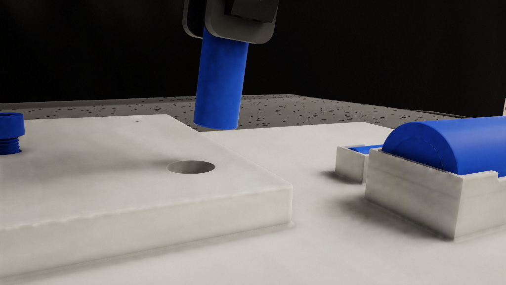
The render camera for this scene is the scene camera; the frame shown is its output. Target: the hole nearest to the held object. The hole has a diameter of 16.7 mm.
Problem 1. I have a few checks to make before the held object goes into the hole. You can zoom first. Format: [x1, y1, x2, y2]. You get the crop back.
[90, 30, 310, 250]
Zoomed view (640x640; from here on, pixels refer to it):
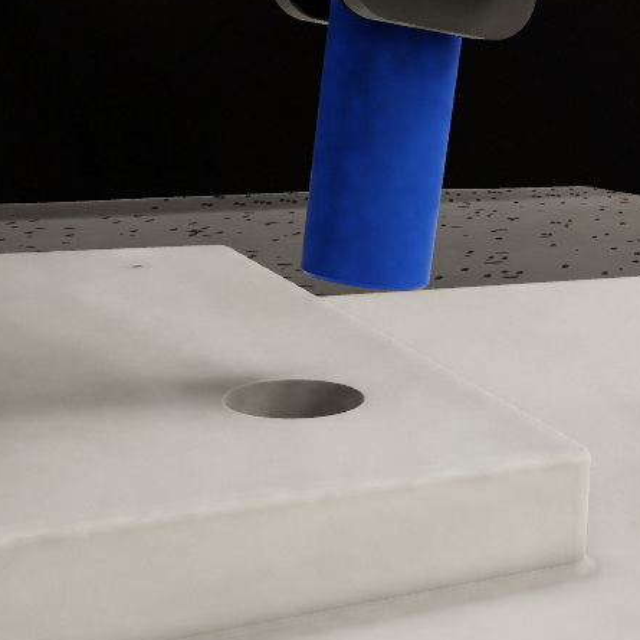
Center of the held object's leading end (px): (364, 278)
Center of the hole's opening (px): (294, 397)
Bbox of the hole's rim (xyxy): [223, 378, 363, 417]
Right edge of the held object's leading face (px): (428, 286)
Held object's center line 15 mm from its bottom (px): (379, 155)
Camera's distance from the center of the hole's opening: 14.3 cm
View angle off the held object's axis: 82°
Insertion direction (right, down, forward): [-0.03, 0.97, 0.22]
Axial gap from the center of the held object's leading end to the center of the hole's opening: 14.3 mm
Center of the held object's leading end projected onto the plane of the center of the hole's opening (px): (363, 391)
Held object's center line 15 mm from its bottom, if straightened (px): (365, 154)
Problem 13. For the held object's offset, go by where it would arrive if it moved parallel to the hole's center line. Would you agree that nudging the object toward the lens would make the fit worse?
No
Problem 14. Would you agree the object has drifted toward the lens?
No
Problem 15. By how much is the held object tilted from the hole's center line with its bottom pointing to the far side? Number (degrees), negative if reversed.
-2
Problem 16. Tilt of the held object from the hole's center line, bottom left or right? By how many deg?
6° left
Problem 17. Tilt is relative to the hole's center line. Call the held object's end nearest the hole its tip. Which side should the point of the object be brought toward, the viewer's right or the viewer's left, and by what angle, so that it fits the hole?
The viewer's right, 6°
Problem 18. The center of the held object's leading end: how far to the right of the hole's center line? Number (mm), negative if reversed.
8.4
